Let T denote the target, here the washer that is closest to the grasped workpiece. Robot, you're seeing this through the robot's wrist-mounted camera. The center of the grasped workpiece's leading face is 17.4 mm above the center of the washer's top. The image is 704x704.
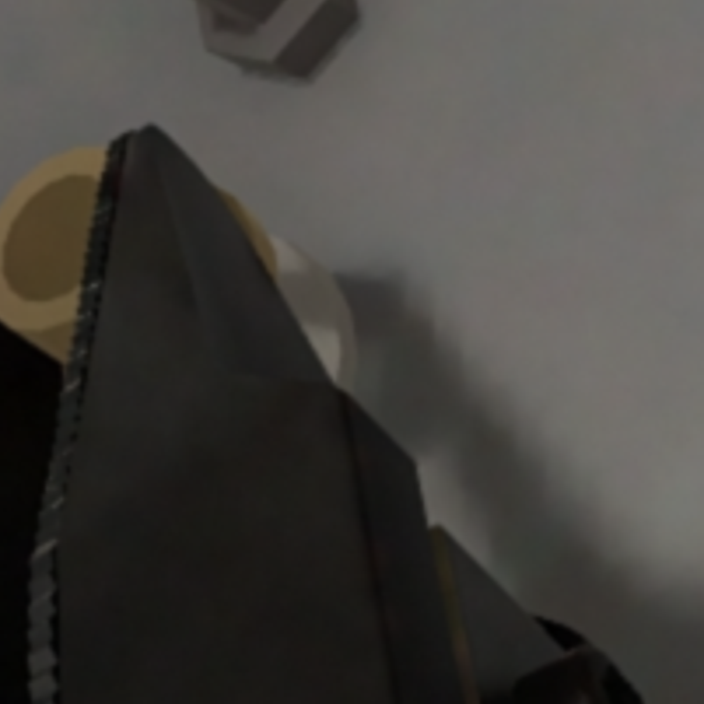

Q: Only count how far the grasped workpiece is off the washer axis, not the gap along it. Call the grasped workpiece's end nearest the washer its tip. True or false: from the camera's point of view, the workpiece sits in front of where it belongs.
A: True
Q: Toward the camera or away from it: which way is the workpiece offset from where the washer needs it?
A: Toward
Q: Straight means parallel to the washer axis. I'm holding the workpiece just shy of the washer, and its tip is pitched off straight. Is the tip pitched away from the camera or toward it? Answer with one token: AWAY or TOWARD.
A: TOWARD
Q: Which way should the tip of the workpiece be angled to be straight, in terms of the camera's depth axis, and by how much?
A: Away from the camera, 7.8°
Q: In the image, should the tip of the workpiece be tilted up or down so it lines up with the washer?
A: up
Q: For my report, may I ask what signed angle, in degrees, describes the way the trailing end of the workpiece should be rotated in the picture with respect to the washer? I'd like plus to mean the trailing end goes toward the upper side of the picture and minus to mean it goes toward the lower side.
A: -13.1°
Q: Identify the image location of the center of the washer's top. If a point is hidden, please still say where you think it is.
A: (221, 361)
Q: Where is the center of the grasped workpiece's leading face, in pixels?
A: (163, 314)
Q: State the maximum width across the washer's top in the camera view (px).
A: 271
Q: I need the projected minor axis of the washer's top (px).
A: 223
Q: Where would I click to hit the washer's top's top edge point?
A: (259, 230)
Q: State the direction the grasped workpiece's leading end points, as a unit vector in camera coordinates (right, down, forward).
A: [0.61, 0.49, 0.62]
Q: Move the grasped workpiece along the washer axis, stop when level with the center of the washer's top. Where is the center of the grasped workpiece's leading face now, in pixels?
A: (332, 367)
